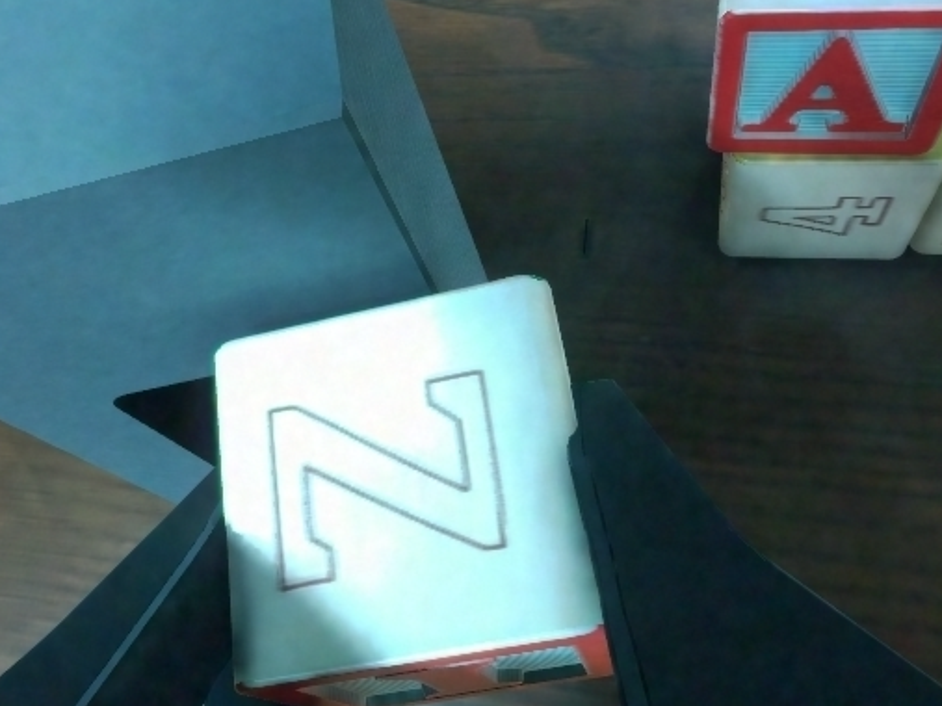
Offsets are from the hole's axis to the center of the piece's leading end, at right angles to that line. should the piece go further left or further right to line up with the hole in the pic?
further left

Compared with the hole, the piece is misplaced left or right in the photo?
Right

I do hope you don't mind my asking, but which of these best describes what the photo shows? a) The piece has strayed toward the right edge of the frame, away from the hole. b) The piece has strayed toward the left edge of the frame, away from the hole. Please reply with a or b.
a

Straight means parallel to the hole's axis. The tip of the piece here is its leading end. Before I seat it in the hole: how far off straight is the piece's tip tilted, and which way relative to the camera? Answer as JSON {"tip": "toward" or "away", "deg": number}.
{"tip": "away", "deg": 3}

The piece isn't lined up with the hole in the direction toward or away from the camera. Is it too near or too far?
Too near

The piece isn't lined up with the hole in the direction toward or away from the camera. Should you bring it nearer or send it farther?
Farther
